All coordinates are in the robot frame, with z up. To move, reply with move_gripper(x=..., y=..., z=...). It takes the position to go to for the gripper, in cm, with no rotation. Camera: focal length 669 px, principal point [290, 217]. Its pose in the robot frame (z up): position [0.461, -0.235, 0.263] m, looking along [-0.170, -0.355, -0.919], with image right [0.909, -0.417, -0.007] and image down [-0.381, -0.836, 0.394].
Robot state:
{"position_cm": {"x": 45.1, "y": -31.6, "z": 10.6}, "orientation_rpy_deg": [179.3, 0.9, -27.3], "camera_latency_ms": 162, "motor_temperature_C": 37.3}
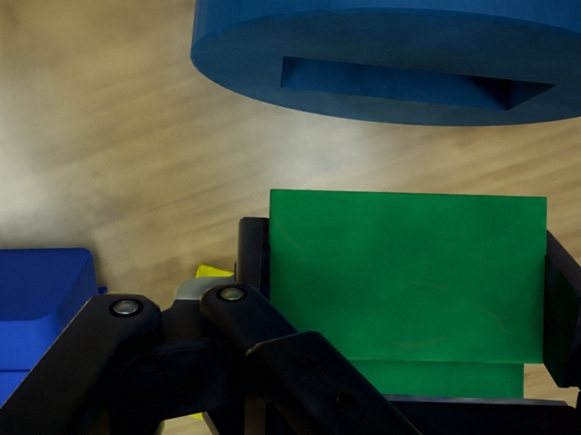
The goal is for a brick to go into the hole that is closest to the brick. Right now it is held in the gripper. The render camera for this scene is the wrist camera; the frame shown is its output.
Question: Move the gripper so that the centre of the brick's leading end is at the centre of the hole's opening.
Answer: move_gripper(x=46.4, y=-29.6, z=8.6)
